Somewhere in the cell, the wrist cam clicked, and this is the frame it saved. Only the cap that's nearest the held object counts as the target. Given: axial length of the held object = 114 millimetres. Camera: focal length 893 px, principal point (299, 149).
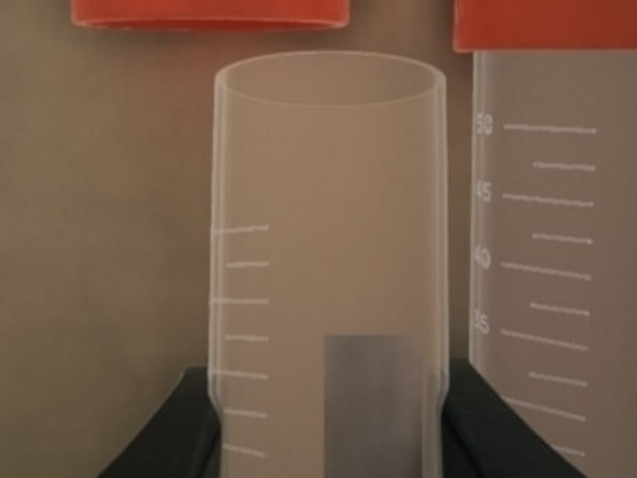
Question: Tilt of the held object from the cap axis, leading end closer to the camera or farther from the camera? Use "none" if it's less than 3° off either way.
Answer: farther
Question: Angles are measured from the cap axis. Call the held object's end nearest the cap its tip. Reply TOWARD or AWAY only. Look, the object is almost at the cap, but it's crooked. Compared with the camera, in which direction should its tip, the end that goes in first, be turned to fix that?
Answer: TOWARD
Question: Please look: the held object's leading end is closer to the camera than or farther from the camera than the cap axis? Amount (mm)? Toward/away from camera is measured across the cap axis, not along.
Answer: Can't tell exactly from this view: somewhere between 3.0 mm closer and 7.0 mm farther. A closer look or another angle would help.
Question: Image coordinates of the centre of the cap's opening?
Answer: (212, 25)
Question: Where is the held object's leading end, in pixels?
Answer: (329, 82)
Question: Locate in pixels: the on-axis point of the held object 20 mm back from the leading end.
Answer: (328, 235)
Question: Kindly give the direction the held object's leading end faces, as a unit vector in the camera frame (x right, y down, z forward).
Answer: [0.01, -0.99, 0.17]
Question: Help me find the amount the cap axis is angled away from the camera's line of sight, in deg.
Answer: 88
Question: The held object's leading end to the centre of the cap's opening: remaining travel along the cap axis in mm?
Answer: 7.3 mm
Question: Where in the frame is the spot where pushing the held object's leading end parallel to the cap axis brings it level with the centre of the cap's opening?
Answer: (330, 25)
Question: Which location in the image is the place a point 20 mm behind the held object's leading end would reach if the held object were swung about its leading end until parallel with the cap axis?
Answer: (329, 233)
